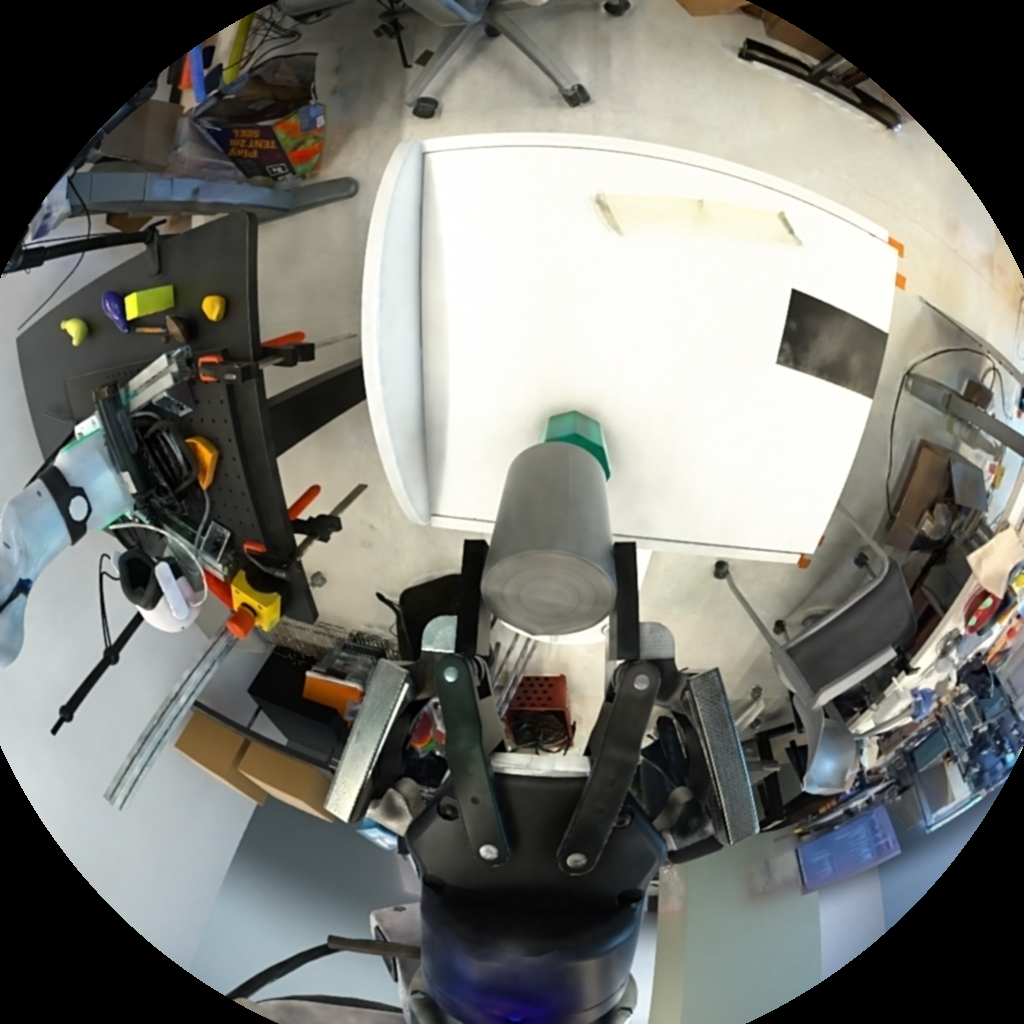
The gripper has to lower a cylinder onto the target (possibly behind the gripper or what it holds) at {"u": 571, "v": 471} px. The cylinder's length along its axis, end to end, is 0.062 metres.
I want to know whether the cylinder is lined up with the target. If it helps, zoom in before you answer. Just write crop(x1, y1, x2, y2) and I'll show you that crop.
crop(410, 330, 740, 660)
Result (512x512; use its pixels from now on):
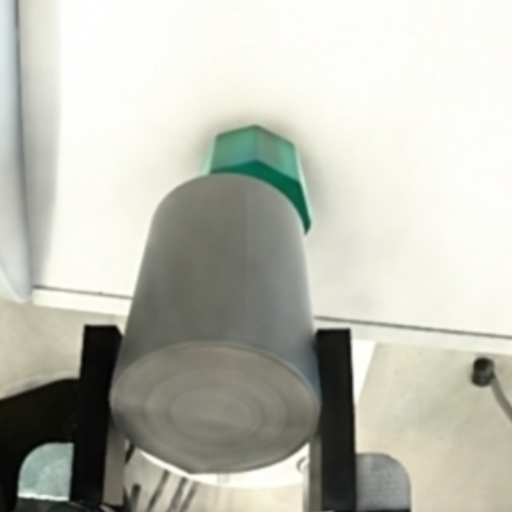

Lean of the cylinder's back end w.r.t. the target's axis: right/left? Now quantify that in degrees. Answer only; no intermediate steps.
Right, 1°

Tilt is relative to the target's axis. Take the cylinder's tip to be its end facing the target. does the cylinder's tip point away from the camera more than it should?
no

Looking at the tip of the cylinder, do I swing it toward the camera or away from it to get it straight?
Away

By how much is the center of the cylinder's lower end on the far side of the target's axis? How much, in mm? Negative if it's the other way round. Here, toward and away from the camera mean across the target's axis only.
-8

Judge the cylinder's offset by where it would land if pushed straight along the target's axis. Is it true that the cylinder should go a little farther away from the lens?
Yes
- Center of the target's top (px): [249, 219]
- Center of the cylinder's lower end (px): [226, 239]
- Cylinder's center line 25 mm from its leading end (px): [222, 298]
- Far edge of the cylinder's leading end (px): [223, 297]
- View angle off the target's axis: 26°
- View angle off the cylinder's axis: 35°
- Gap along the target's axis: 31 mm
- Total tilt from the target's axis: 8°
